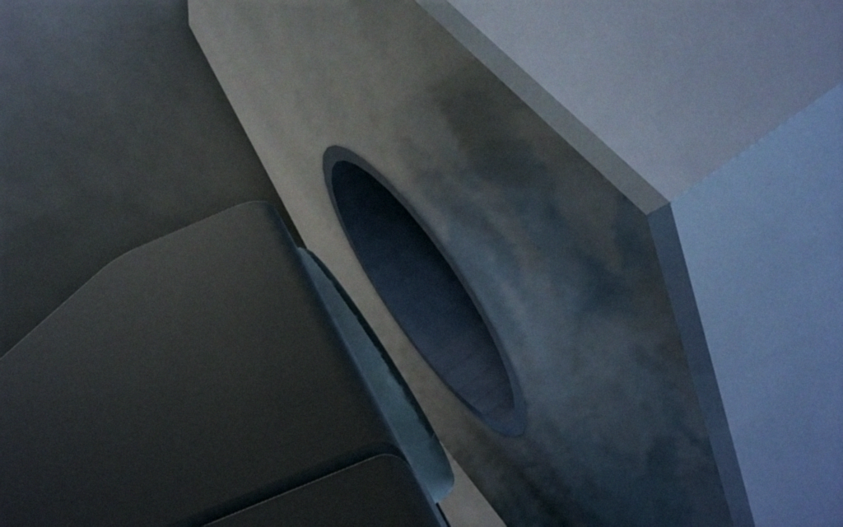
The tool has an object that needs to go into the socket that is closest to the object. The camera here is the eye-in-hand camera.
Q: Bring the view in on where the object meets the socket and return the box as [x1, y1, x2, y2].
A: [200, 17, 710, 527]
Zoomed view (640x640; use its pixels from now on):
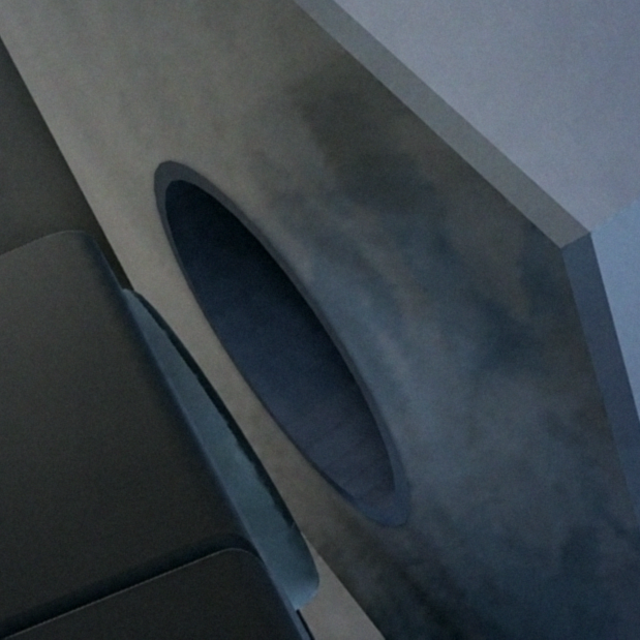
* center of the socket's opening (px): (273, 347)
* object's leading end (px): (226, 435)
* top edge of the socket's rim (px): (166, 188)
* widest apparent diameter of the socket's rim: 390 px
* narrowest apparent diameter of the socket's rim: 92 px
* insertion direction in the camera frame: [0.81, -0.53, 0.25]
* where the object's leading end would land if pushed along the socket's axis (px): (298, 385)

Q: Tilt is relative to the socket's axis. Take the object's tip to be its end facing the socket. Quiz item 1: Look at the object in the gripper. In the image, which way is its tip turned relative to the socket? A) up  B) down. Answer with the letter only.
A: B

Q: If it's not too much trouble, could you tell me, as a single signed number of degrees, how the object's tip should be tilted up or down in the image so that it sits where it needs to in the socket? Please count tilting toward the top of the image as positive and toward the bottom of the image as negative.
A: +2°

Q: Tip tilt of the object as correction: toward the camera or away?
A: As correction, the tip should be tilted 4° away from the camera.

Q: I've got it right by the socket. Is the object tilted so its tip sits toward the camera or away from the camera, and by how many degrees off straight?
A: Tip toward the camera, 4°
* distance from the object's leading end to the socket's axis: 2.5 mm
